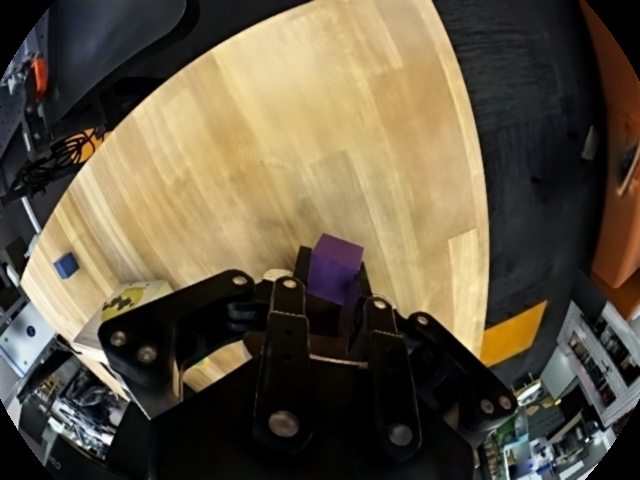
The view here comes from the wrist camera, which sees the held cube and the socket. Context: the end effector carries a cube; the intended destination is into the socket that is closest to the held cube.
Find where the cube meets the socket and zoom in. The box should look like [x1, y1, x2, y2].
[270, 210, 400, 340]
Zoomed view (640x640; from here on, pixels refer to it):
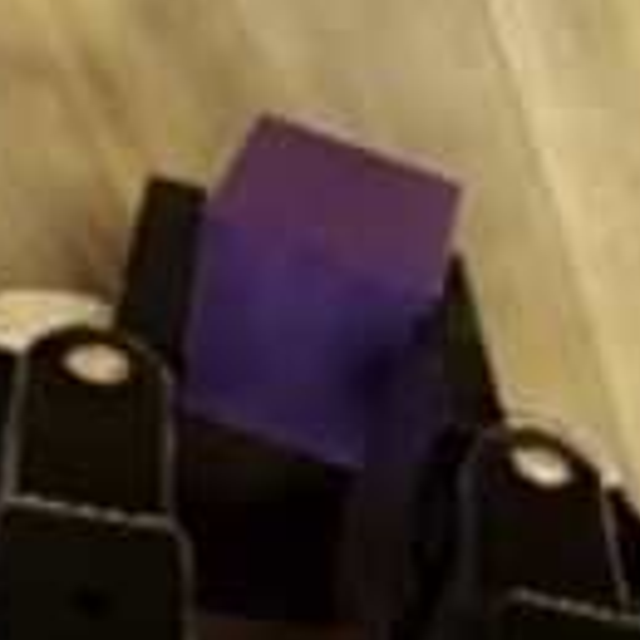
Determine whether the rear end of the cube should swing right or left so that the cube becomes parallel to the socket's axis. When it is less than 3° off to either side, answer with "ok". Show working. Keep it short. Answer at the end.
Leading end at (281, 371)
20 mm back along its center line: (329, 237)
If it were straight, that would be at (307, 231)
The difference has a component of 22.5 px right
At about 9.05 px/mm, that's 22.5 / 9.05 = 2.5 mm
Its rear end leans asin(2.5 / 20) = 7° that way, so its leading end points left
So: left
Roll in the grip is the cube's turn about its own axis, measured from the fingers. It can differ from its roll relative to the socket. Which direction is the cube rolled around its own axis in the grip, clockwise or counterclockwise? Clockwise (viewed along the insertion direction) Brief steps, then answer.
Across its leading end, its midline runs from (182, 333) to (381, 407)
Square in the fingers, that would run from (177, 346) to (383, 394)
So it's rolled about 12° clockwise
So: clockwise
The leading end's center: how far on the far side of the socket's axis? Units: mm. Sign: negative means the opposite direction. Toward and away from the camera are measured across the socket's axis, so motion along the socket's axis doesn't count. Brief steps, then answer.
Leading end at (281, 371), socket at (243, 527)
Gap along the axis ≈ 14.0 mm
Pushed straight in, it lands at (265, 455)
Its miss has a component of 74.7 px to the far side
Scale that way ≈ 5.67 px/mm
Offset = 74.7 / 5.67 = 13.2 mm
So: 13.2
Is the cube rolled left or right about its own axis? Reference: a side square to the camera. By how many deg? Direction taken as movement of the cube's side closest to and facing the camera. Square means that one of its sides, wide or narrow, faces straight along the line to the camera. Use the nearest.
1° left
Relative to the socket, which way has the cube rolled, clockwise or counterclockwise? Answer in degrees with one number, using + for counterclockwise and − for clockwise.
-13
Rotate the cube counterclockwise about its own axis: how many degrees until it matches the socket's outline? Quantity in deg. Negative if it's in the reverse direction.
13
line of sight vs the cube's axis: 52°
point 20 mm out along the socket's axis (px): (266, 402)
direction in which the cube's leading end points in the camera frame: [-0.25, 0.84, 0.48]
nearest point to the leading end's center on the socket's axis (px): (259, 442)
